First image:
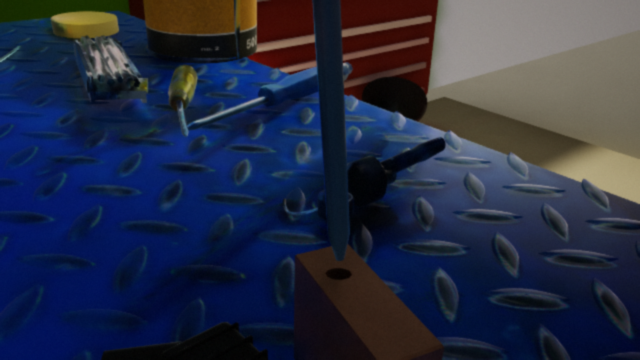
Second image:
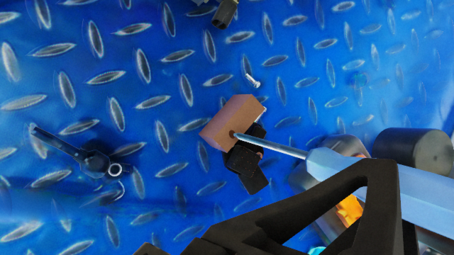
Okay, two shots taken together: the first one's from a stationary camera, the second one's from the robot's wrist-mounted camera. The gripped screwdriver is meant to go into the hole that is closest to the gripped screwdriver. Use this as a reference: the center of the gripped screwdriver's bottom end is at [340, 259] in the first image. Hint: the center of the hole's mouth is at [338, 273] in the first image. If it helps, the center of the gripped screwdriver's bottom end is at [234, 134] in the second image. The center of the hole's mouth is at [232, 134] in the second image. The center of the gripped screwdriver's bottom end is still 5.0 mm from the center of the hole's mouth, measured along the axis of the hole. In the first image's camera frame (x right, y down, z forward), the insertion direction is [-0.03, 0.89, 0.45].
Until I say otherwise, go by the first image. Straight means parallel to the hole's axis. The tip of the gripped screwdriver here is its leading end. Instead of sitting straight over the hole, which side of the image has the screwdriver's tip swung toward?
Right

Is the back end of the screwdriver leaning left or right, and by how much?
Left, 6°

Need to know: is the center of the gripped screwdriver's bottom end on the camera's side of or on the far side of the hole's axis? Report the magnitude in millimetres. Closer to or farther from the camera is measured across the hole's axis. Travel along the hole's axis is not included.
0 mm

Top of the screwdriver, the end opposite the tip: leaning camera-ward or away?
Camera-ward

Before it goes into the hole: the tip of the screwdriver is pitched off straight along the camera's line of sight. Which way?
Away from the lens
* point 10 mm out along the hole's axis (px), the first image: [340, 243]
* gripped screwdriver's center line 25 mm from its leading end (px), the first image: [334, 182]
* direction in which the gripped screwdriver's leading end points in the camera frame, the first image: [0.08, 0.86, 0.51]
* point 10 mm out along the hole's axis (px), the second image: [237, 135]
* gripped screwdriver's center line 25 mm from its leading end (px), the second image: [250, 140]
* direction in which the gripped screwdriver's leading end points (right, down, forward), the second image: [-0.45, -0.15, 0.88]
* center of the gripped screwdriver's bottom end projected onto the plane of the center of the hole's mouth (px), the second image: [232, 134]
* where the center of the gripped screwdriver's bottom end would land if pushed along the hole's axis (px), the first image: [339, 273]

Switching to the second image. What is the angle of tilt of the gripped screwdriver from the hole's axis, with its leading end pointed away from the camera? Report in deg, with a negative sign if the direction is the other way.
-7

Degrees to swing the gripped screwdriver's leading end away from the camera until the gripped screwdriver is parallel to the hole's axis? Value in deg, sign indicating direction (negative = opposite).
7
